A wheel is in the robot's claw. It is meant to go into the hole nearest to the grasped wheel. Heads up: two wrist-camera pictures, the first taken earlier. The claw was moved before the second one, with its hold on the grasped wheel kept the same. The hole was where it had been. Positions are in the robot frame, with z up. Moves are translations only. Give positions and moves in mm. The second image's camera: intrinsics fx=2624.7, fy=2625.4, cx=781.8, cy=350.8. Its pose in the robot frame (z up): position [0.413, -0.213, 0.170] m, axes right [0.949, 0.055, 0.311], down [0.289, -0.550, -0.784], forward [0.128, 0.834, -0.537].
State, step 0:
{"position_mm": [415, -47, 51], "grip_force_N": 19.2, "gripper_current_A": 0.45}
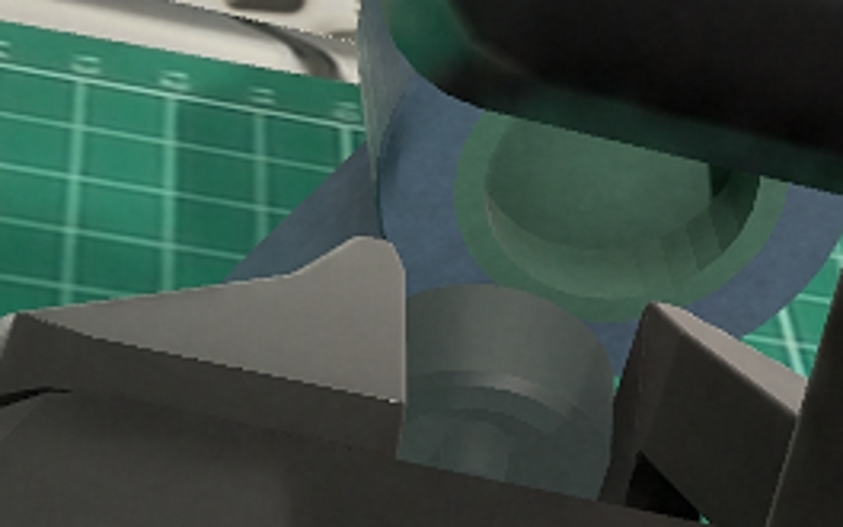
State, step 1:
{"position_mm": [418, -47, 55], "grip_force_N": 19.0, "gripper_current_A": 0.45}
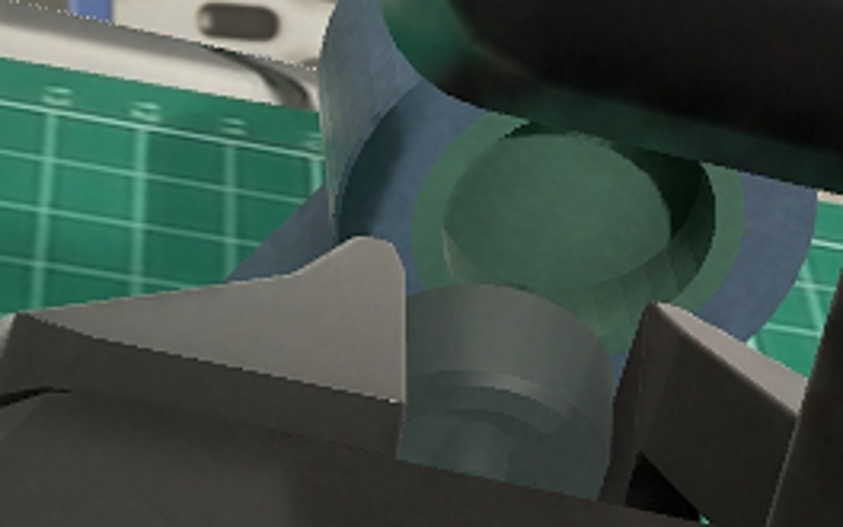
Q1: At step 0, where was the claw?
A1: [415, -47, 51]
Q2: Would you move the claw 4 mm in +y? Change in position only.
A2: [0, 4, 0]
